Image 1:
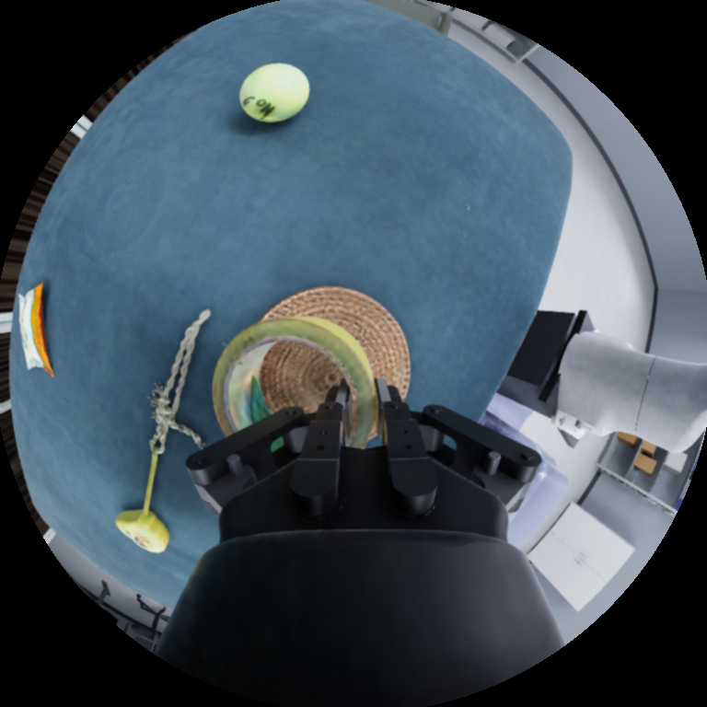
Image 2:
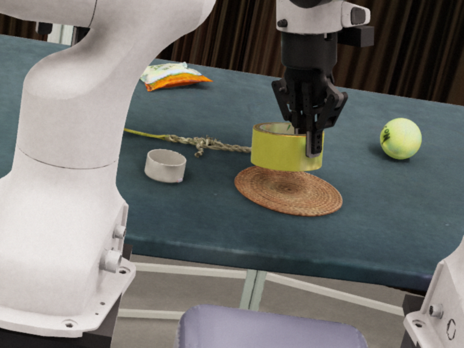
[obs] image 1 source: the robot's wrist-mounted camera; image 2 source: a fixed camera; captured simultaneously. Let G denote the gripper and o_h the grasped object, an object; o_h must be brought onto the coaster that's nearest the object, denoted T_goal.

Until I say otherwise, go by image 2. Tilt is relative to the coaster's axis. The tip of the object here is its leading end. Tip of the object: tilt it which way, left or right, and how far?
8.6° to the left
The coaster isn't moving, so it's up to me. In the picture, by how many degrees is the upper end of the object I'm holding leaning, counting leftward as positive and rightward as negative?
8.6°
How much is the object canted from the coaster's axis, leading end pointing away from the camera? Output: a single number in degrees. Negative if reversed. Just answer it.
-9.8
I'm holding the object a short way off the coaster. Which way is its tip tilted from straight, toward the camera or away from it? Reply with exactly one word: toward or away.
toward
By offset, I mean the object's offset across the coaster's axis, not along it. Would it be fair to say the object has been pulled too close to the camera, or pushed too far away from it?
pushed
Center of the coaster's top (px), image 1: (328, 376)
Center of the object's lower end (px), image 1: (305, 384)
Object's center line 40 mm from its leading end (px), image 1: (291, 402)
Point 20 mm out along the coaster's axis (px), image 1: (330, 383)
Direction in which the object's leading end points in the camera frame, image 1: [0.04, -0.17, 0.99]
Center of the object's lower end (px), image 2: (286, 163)
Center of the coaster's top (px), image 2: (288, 188)
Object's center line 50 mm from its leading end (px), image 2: (288, 128)
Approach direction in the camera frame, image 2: [-0.19, 0.90, 0.40]
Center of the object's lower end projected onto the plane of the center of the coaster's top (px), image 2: (281, 182)
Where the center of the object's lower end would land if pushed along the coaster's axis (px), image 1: (305, 374)
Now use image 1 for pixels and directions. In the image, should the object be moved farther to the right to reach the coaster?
Yes
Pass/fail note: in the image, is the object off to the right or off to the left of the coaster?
Off to the left
